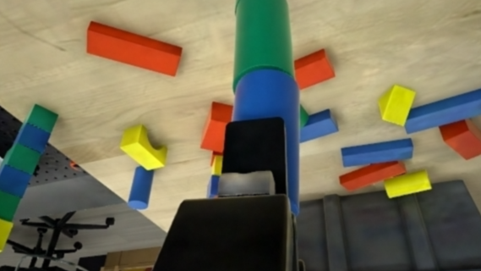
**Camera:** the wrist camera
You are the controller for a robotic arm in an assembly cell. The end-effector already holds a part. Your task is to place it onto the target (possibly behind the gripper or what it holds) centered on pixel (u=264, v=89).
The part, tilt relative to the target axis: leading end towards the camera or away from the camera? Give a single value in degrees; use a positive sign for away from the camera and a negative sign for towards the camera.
-1
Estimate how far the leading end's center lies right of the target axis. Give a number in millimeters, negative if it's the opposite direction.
1.6
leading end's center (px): [267, 92]
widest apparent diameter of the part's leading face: 64 px
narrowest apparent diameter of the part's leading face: 44 px
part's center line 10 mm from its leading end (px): [266, 108]
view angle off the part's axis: 47 degrees
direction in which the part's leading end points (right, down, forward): [0.10, -0.82, 0.56]
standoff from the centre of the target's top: 2.5 mm
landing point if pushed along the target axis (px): [267, 88]
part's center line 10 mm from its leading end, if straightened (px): [268, 108]
